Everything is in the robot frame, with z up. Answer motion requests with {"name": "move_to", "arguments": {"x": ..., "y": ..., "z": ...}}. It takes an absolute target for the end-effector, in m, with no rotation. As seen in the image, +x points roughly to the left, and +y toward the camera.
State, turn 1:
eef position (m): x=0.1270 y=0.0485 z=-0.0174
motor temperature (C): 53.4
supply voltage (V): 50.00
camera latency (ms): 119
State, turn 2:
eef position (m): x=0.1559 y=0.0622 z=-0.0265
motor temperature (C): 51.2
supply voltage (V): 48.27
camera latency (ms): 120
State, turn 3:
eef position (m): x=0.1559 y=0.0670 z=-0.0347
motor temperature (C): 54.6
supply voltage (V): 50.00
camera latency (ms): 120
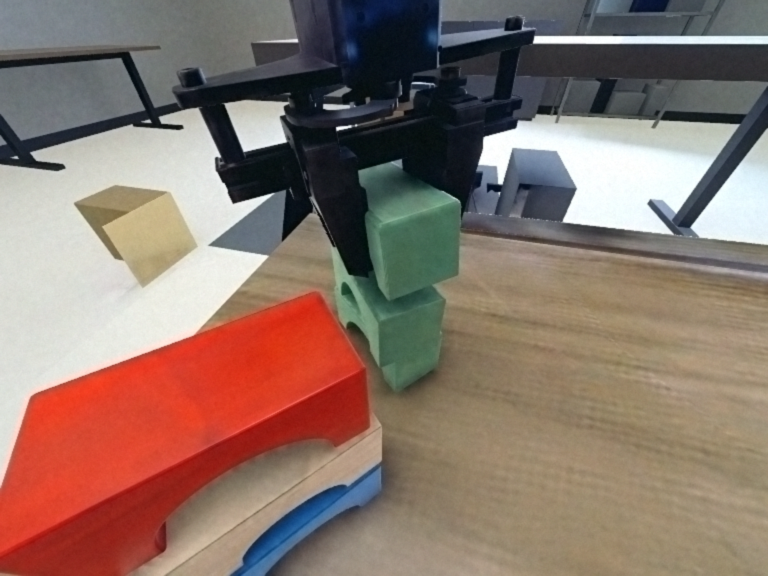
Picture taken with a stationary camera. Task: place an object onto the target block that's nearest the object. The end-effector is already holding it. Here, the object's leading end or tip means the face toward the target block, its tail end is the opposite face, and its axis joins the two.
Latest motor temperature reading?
54.6 C
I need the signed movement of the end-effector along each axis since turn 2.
x=0.0000 y=0.0048 z=-0.0082
